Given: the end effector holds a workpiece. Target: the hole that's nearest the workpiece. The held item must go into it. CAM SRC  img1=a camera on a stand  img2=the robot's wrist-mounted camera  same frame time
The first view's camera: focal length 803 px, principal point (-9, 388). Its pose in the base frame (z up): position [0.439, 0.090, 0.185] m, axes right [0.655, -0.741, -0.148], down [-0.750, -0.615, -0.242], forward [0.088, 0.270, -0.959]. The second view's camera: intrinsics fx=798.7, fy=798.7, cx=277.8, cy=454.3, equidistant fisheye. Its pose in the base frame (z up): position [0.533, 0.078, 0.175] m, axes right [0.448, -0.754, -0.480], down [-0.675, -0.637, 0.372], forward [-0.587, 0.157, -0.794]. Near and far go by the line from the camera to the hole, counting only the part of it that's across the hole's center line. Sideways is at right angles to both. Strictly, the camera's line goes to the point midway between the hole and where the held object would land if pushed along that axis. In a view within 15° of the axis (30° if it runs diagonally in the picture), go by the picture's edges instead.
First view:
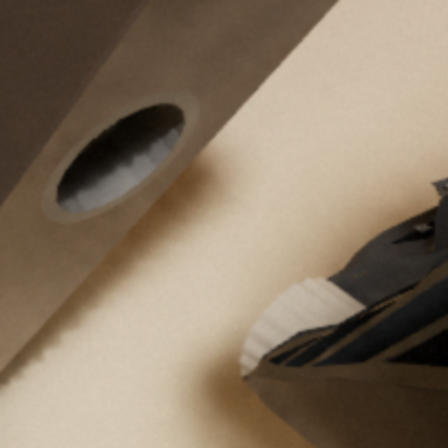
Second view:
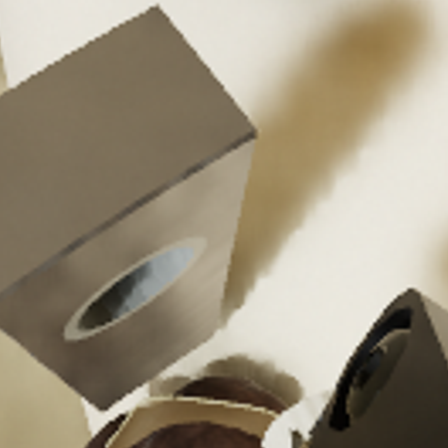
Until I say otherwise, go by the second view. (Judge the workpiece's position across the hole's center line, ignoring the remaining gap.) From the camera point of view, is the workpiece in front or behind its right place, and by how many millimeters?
Behind, 2.0 mm
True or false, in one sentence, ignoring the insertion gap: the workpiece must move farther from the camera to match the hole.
False, it must not move farther from the camera.
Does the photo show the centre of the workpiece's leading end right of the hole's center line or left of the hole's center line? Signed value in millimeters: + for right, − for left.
9.4
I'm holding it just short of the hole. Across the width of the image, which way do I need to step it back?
To the left.
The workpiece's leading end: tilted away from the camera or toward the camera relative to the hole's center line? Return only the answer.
Away
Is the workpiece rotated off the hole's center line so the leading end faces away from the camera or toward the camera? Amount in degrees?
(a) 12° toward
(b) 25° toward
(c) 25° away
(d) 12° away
c
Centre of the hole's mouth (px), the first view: (120, 161)
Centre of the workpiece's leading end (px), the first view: (287, 333)
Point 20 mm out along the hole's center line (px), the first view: (213, 288)
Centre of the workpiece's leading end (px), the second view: (315, 421)
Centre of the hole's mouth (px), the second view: (135, 289)
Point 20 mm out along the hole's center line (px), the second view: (222, 413)
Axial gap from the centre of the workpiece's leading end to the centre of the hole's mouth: 27.9 mm
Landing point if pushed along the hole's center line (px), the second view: (195, 251)
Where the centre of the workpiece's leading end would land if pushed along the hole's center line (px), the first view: (161, 164)
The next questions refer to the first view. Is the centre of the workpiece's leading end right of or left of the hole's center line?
Right
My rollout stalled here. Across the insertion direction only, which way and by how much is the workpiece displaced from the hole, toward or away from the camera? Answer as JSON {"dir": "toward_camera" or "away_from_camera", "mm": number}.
{"dir": "away_from_camera", "mm": 8.8}
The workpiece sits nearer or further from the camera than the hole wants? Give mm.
Further, 8.8 mm.
